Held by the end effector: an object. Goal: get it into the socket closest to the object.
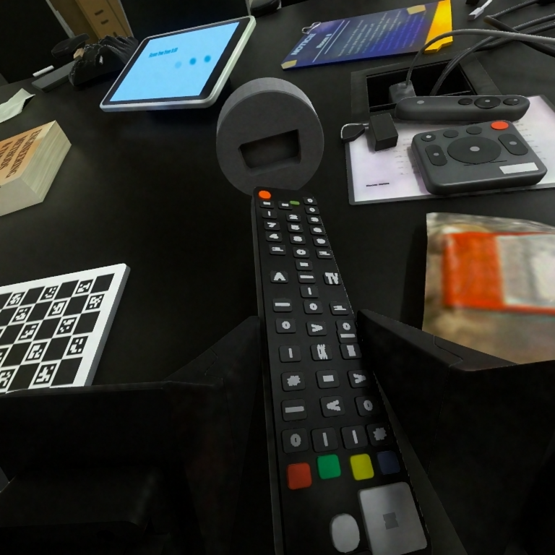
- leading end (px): x=280, y=200
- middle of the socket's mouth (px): x=271, y=154
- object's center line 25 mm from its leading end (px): x=285, y=226
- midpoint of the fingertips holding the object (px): x=303, y=324
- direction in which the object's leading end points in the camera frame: [-0.12, -0.82, 0.56]
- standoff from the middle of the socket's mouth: 3.47 cm
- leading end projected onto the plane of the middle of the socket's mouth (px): x=274, y=169
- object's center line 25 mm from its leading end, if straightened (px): x=285, y=226
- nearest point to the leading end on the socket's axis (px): x=276, y=184

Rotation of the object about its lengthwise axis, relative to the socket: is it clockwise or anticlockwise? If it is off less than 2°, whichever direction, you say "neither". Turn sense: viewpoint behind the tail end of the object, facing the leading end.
clockwise

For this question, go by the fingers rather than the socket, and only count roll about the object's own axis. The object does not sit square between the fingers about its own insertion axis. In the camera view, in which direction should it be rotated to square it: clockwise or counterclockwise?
Counterclockwise

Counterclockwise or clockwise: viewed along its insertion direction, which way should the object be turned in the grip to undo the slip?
It should be turned counterclockwise in the grip.

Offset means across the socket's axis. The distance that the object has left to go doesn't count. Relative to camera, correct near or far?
Near

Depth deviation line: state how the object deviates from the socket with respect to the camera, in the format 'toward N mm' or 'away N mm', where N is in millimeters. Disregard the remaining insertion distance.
away 11.9 mm

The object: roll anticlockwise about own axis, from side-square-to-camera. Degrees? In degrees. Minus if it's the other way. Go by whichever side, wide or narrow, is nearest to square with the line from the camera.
-21.7
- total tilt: 0.2°
